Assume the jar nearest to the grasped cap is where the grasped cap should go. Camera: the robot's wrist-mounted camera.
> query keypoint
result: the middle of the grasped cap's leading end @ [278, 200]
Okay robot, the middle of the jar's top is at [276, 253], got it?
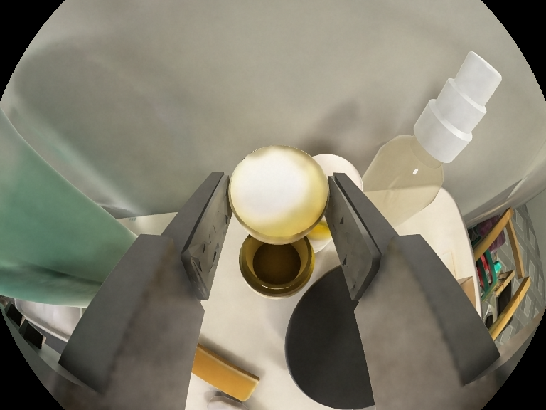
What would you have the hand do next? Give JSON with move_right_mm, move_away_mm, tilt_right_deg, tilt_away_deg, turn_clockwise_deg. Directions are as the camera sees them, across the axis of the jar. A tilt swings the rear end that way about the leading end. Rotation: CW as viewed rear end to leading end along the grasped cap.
{"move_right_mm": -0.1, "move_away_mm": -17.5, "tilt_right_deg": -1, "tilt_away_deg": 10, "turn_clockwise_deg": 0}

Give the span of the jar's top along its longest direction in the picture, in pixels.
70

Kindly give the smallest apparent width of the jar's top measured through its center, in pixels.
67

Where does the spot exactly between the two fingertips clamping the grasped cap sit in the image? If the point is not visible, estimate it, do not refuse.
[278, 193]

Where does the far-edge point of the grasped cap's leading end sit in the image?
[279, 161]

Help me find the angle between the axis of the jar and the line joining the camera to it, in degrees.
11.5

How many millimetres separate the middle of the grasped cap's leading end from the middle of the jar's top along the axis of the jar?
Can't tell exactly when looking along the axis: about 3 to 14 mm. A look from the side would settle it.

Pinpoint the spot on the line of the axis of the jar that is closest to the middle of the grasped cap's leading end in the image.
[277, 248]
